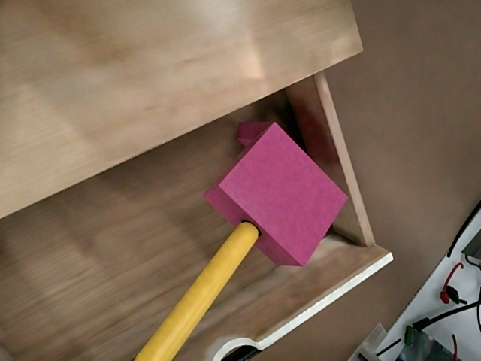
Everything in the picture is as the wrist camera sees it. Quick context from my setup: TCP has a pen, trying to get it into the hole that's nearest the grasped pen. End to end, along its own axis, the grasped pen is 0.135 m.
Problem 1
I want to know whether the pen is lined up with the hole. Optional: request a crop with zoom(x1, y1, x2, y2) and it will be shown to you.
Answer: zoom(170, 200, 280, 310)
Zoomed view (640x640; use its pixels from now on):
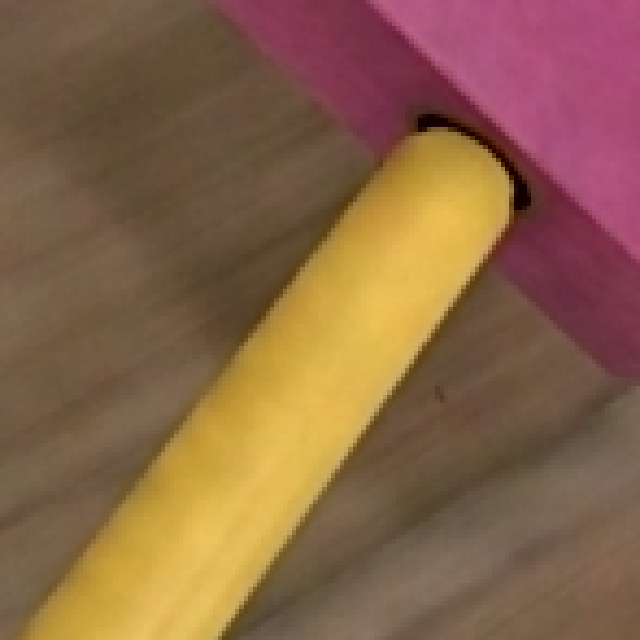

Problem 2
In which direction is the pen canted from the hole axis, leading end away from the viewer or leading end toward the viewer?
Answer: Away

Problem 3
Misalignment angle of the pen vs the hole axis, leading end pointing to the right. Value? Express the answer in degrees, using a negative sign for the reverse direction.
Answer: -1
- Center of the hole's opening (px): [473, 162]
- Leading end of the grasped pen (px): [467, 164]
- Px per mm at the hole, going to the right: 9.0
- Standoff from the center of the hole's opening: 1.2 mm
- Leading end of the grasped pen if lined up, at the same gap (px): [466, 170]
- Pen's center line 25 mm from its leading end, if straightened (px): [328, 346]
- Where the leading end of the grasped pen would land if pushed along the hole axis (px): [473, 156]
